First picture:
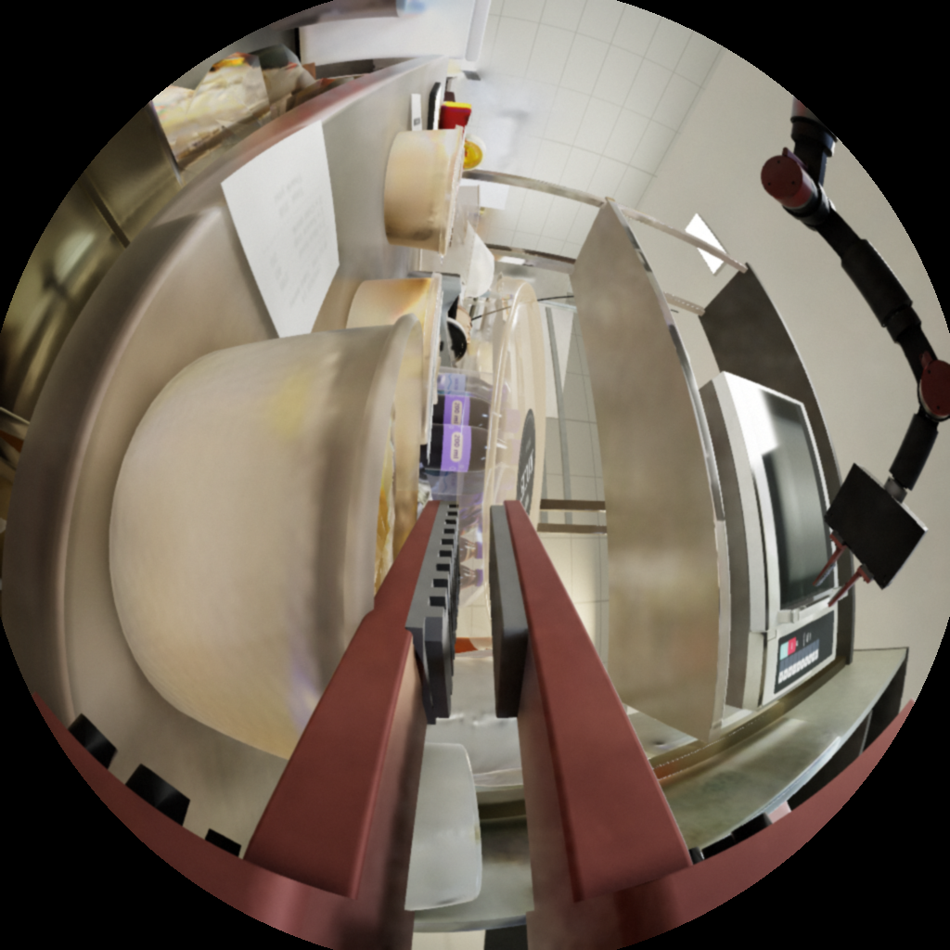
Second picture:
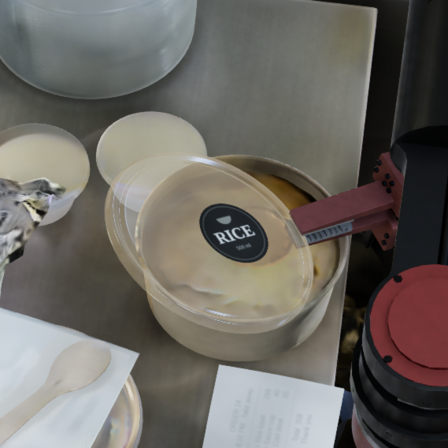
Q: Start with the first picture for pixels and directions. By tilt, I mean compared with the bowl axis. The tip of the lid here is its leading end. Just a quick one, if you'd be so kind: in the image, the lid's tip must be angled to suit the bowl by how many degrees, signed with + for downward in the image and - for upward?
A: +3°
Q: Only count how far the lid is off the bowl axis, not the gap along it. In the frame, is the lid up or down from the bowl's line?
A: It's up from the line in the frame.
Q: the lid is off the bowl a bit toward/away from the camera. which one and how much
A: away, 27 mm
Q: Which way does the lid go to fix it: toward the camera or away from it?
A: Toward the camera, 27 mm.
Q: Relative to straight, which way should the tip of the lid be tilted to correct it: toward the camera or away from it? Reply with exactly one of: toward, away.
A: toward
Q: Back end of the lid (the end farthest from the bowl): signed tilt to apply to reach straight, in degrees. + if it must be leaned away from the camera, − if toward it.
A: 23°
